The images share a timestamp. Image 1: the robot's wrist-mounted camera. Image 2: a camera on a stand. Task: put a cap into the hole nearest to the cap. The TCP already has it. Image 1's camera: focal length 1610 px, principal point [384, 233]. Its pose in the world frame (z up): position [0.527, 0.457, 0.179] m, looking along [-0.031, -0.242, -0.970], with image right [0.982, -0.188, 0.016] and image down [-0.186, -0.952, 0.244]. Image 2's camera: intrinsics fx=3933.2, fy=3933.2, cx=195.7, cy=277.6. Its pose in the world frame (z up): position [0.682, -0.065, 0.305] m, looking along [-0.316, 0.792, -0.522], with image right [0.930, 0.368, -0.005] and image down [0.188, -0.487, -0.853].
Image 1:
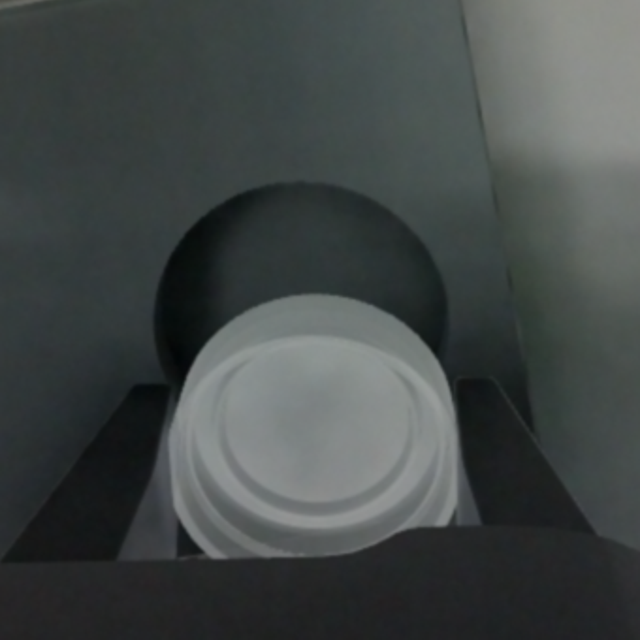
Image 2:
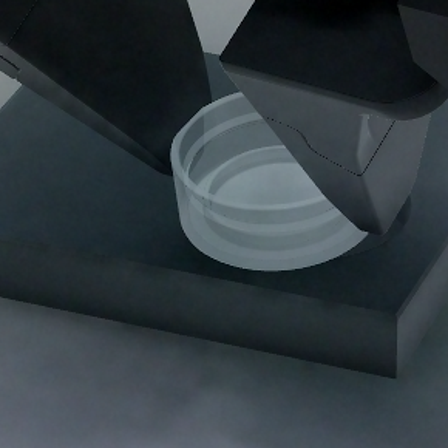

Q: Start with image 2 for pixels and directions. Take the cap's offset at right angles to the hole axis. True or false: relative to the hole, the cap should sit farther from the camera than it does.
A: True

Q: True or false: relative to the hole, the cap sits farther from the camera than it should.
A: False

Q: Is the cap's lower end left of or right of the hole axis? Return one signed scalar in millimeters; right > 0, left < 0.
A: -3

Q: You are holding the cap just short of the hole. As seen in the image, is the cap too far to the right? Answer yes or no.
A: No

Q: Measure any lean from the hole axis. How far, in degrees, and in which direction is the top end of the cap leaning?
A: 4.4° to the left

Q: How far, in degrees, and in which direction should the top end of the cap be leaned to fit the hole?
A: 4.4° to the right

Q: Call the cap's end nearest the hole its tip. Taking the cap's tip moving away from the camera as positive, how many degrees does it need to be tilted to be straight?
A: -6.4°

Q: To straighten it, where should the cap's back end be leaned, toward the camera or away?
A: It should be leaned away from the camera.
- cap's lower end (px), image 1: [317, 415]
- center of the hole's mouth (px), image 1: [301, 326]
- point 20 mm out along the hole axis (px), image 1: [294, 387]
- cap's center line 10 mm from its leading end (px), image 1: [314, 462]
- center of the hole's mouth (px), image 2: [302, 203]
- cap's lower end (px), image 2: [280, 211]
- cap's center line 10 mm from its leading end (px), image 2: [275, 156]
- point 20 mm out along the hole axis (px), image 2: [303, 84]
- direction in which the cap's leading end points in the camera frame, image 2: [0.08, 0.79, 0.61]
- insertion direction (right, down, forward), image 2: [0.01, 0.85, 0.52]
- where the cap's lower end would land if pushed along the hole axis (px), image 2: [280, 233]
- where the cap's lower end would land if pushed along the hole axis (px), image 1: [318, 403]

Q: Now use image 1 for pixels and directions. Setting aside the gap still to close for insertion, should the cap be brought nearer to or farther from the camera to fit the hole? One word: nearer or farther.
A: nearer

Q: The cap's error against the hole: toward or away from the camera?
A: Away
